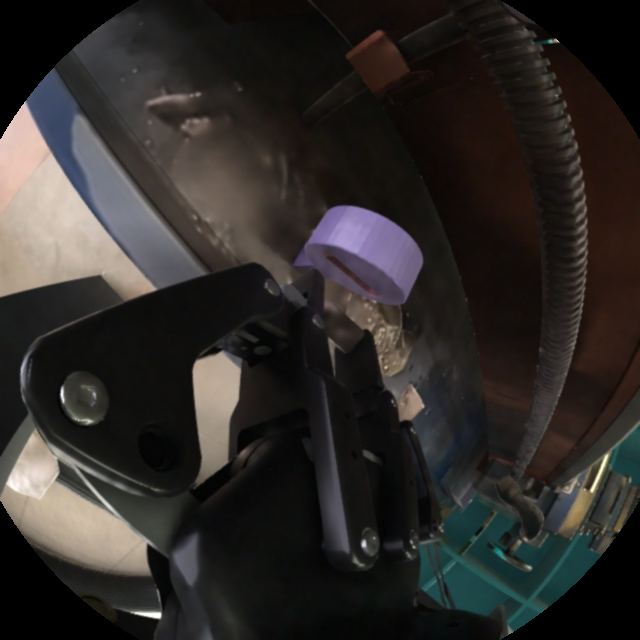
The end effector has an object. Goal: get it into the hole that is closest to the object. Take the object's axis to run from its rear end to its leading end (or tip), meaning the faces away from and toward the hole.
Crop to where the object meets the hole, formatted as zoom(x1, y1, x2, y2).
zoom(280, 240, 410, 370)
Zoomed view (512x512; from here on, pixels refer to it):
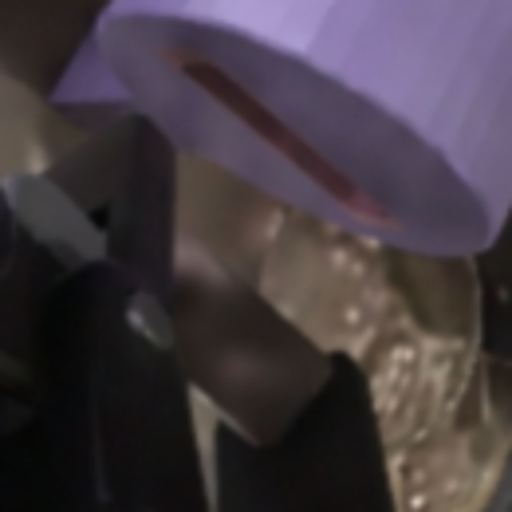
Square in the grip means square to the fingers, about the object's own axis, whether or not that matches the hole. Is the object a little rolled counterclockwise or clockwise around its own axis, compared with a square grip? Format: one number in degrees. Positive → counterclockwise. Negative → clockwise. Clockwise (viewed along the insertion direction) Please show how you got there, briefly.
Across its leading end, its midline runs from (108, 169) to (330, 365)
Square in the fingers, that would run from (125, 164) to (303, 358)
So it's rolled about 25° counterclockwise
Answer: +25
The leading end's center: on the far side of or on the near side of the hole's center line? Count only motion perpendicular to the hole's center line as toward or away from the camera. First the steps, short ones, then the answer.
Leading end at (221, 268), hole at (289, 144)
Gap along the axis ≈ 21.3 mm
Pushed straight in, it lands at (298, 128)
Its miss has a component of 18.7 px to the near side
Scale that way ≈ 2.2 px/mm
Offset = 18.7 / 2.2 = 8.5 mm
Answer: Near side
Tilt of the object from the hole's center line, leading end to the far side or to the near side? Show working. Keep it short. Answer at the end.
If it were straight, the object would be seen about 81° from end-on
It's seen about 77° from end-on
Its rear end leans 81 - 77 = 4° to the near side, so its leading end points to the far side
Answer: Far side
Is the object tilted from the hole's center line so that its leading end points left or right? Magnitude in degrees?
11 degrees right
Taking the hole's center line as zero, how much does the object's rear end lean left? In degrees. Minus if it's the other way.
+11
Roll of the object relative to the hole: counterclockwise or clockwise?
Counterclockwise
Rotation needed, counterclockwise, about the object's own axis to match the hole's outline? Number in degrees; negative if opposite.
-28
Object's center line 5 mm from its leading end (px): (196, 297)
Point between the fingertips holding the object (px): (198, 285)
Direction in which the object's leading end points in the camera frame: [0.64, -0.75, 0.14]
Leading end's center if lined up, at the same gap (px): (216, 276)
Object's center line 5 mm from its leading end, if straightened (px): (202, 302)
